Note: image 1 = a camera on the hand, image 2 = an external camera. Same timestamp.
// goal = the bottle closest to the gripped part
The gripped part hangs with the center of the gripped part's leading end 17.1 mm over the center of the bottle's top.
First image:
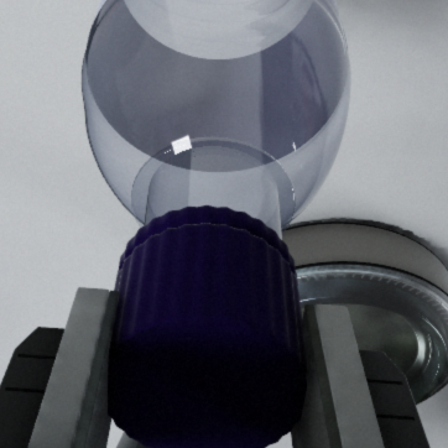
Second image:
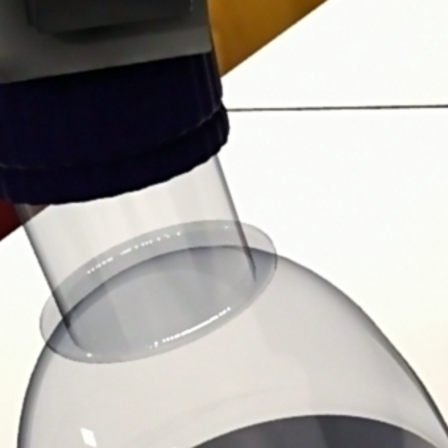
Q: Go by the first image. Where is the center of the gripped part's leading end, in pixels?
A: [207, 275]

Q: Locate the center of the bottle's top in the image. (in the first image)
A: [212, 206]

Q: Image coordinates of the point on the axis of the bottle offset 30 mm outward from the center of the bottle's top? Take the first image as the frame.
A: [209, 339]

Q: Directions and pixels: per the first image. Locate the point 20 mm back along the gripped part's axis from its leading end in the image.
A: [203, 368]

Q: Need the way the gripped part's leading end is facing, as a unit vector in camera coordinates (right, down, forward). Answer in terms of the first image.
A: [0.04, -0.51, 0.86]

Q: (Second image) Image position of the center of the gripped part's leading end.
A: [108, 158]

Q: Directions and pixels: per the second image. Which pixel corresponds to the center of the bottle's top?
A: [155, 280]

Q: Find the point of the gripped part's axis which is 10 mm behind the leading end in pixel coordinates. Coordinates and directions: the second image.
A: [89, 78]

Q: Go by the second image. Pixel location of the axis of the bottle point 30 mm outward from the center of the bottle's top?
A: [71, 59]

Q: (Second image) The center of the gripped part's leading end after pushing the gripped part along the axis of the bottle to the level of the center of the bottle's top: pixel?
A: [154, 278]

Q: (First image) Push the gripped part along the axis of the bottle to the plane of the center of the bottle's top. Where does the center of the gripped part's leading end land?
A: [209, 205]

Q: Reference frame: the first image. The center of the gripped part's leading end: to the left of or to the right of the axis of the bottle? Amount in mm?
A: left, 1 mm

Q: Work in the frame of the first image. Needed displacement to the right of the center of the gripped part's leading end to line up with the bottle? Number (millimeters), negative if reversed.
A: 1

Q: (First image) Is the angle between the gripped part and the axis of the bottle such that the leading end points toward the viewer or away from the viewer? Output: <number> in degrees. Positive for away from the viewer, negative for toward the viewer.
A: 7
